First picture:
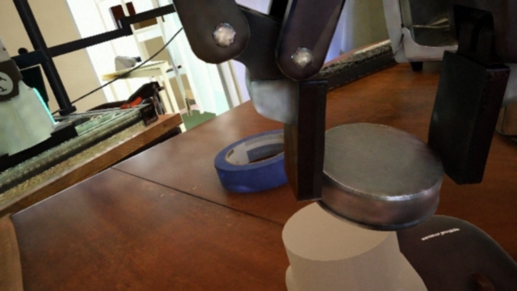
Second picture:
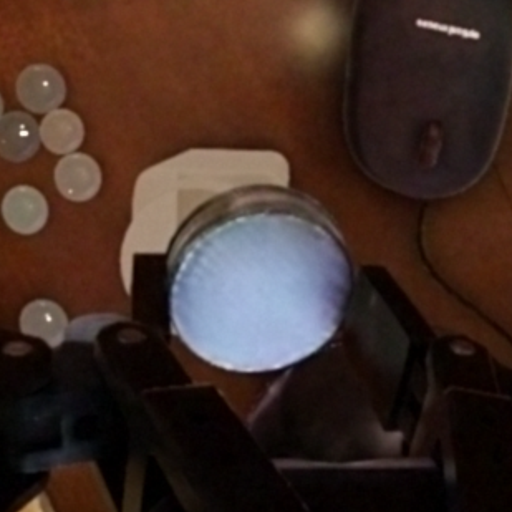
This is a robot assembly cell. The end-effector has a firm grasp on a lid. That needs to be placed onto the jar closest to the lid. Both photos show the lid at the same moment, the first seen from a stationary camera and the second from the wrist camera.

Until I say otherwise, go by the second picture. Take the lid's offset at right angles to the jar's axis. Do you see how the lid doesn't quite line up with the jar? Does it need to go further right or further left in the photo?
It needs to go further left.
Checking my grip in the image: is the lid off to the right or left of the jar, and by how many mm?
Right, 15.5 mm
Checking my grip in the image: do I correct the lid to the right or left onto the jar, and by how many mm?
Left, 15.5 mm
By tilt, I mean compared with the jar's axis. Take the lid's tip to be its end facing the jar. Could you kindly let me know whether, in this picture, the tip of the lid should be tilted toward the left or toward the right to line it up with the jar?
The tip should be tilted toward the right.
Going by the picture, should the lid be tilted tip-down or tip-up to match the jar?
tip-down
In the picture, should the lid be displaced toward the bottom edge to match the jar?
Yes
